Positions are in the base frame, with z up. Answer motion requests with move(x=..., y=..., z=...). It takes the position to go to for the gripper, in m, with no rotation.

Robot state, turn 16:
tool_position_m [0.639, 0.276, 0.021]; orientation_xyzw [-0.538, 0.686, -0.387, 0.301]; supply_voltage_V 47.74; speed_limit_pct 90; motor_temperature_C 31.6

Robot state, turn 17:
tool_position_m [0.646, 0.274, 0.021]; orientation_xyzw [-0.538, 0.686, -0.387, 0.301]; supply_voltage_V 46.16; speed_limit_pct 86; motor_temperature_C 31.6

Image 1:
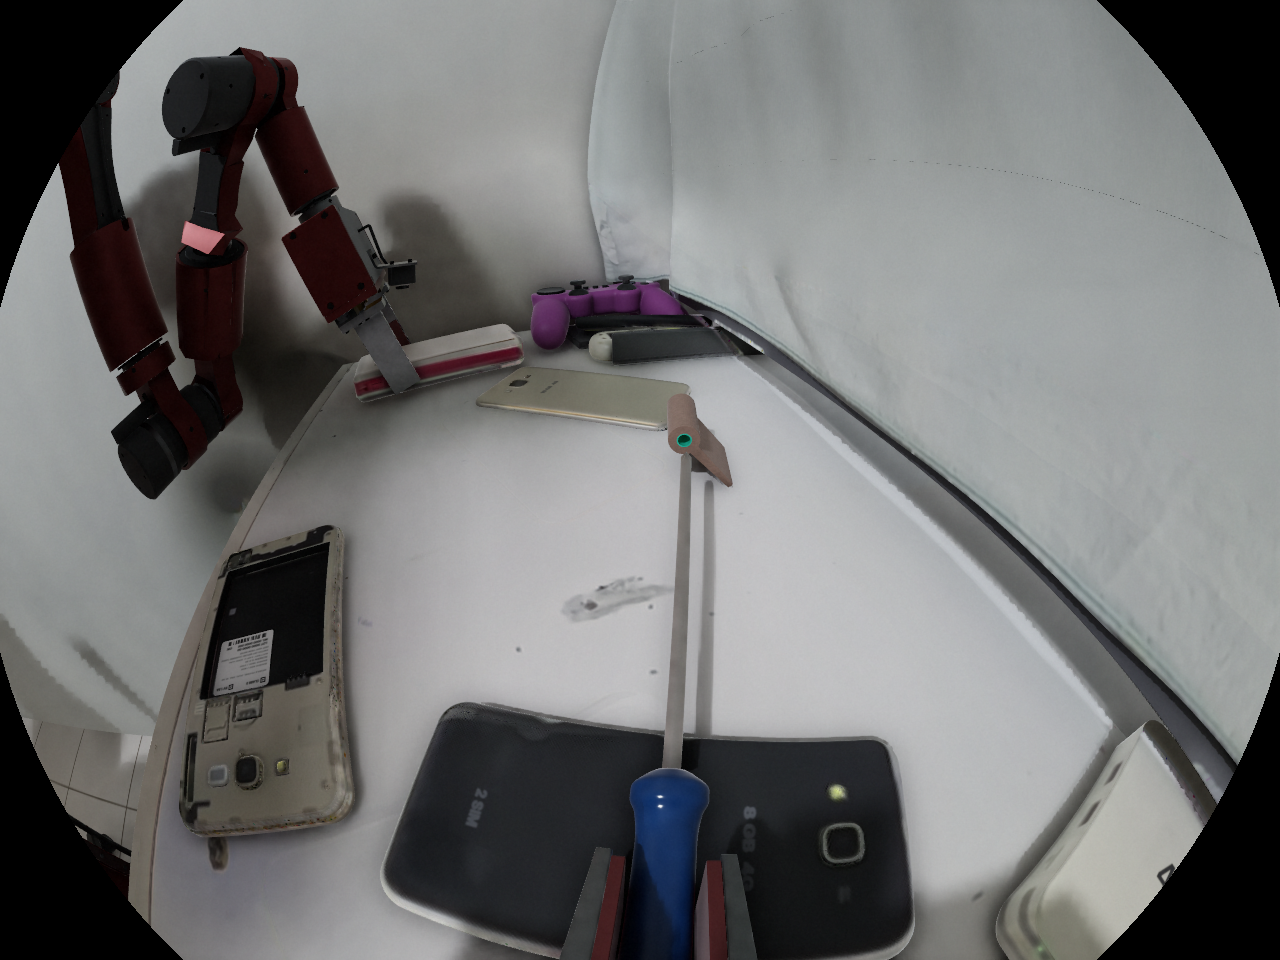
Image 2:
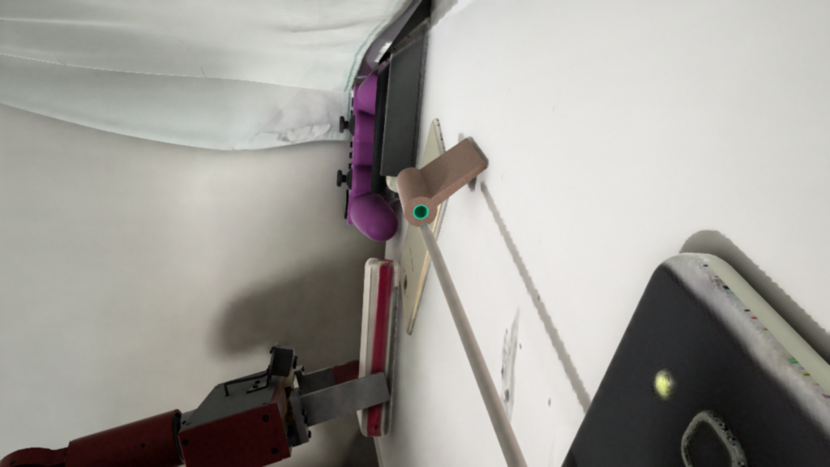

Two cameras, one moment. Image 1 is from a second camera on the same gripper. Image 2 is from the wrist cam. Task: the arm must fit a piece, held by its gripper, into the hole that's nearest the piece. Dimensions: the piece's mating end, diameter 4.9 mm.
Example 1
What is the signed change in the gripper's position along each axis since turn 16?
[0.007, -0.002, 0.000]
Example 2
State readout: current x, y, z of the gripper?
[0.646, 0.274, 0.021]
